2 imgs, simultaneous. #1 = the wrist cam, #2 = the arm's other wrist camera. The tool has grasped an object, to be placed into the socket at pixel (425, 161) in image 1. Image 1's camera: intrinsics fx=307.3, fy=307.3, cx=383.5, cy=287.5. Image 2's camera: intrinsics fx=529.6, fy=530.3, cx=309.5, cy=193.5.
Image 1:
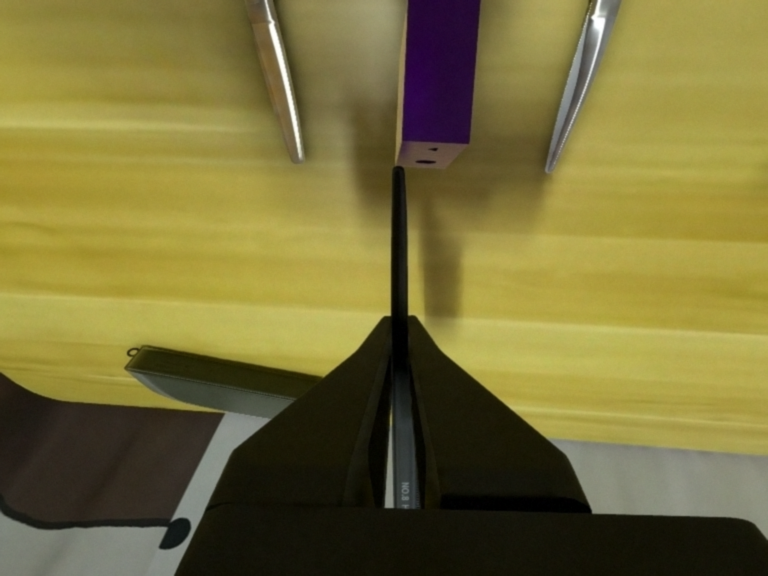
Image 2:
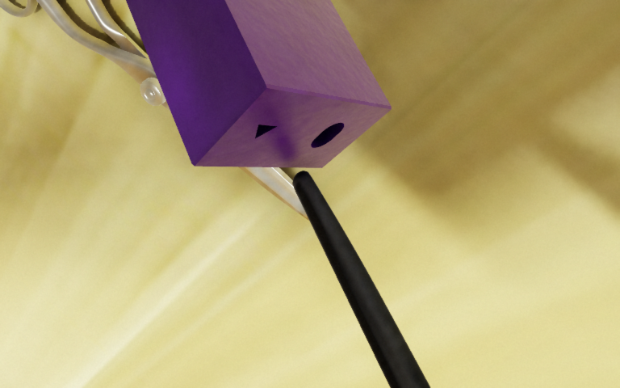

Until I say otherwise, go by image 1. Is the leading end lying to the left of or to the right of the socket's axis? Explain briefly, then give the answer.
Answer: Leading end at (398, 165), socket at (425, 161)
Gap along the axis ≈ 1.7 mm
Pushed straight in, it lands at (398, 160)
Its miss has a component of 27.3 px to the left
Scale that way ≈ 2.79 px/mm
Offset = 27.3 / 2.79 = 9.8 mm
Answer: left
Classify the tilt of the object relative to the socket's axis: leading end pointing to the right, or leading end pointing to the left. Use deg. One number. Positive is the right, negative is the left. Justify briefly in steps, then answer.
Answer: Leading end at (398, 165)
50 mm back along its center line: (399, 302)
If it were straight, that would be at (392, 301)
The difference has a component of 7.7 px to the right
At about 2.6 px/mm, that's 7.7 / 2.6 = 3.0 mm
Its rear end leans asin(3.0 / 50) = 3° that way, so its leading end points to the left
Answer: -3
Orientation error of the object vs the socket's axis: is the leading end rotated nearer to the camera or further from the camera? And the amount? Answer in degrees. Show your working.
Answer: If it were straight, the object would be seen about 77° from end-on
It's seen about 77° from end-on
Its rear end leans 77 - 77 = 0°
Answer: 0 degrees
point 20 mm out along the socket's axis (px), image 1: (422, 218)
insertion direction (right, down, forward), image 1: [0.04, -0.99, -0.16]
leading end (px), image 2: (297, 173)
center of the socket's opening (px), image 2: (327, 135)
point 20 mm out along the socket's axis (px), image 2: (378, 234)
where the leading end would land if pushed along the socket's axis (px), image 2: (294, 166)
